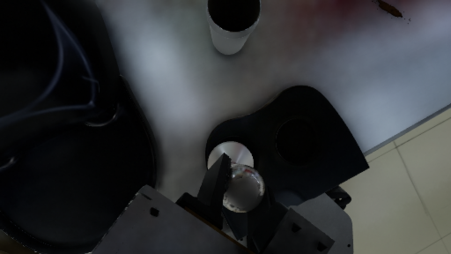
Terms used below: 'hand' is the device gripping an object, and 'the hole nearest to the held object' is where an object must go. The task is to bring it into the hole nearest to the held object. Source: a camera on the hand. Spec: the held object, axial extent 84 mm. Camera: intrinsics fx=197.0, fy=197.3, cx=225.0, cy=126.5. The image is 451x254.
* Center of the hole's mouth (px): (234, 160)
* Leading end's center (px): (230, 163)
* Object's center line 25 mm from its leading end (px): (233, 170)
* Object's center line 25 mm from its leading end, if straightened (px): (232, 167)
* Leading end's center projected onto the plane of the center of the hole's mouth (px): (229, 162)

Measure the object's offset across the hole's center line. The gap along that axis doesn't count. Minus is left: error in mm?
-6.4 mm

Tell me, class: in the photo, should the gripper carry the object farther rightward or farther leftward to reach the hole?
It should carry it farther rightward.

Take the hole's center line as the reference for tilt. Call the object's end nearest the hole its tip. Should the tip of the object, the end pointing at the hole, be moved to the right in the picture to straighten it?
Yes

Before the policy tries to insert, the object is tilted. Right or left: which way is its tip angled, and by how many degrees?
Left, 2 degrees

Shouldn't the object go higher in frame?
Yes

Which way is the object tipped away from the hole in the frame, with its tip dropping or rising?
rising
